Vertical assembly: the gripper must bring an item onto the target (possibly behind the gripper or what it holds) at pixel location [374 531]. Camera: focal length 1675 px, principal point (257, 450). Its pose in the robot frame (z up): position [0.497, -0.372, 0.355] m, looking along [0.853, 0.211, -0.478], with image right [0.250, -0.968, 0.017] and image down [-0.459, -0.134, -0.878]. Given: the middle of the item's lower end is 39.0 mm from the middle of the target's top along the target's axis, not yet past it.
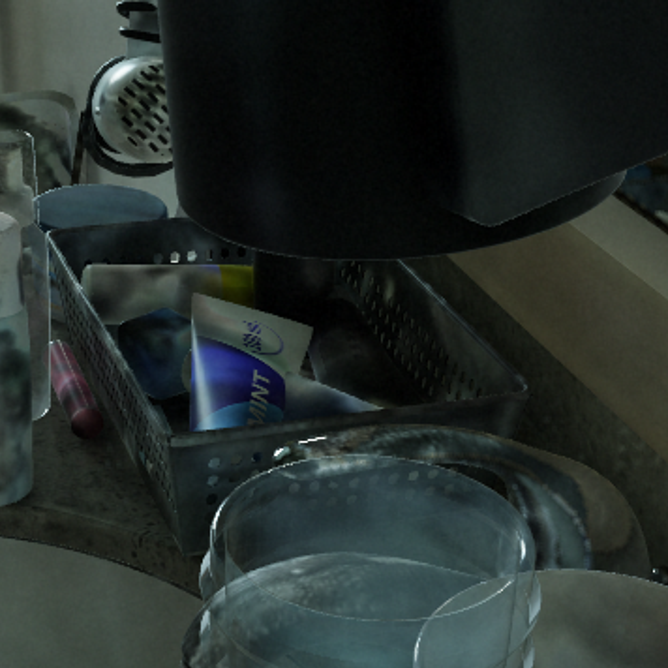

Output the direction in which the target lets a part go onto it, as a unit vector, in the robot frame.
[0.00, 0.00, -1.00]

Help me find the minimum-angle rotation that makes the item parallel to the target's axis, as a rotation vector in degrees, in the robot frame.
[6, 2, 0]

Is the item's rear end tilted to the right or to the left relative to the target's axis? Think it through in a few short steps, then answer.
Lower end at (396, 176)
10 mm back along its center line: (389, 72)
If it were straight, that would be at (402, 71)
The difference has a component of 12.6 px to the left
At about 10.98 px/mm, that's 12.6 / 10.98 = 1.1 mm
Its rear end leans asin(1.1 / 10) = 6° that way, so its lower end points to the right
So: left

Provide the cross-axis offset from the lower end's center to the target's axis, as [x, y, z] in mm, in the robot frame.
[-0.2, 0.1, 0.0]

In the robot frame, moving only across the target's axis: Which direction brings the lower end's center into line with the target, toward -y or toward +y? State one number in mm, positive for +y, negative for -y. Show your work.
Move to the right ≈ -0.1 mm, along [0.16, -0.99, 0.00]
Move further from the camera ≈ -0.2 mm, along [0.99, 0.16, 0.00]
y: -0.1 × -0.99 + -0.2 × 0.16 = 0.1 mm
So: +0.1

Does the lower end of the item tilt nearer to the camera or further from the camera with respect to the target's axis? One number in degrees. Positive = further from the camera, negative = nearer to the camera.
+1
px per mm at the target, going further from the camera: 4.9
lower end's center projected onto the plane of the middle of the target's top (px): (374, 530)
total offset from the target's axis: 0.2 mm
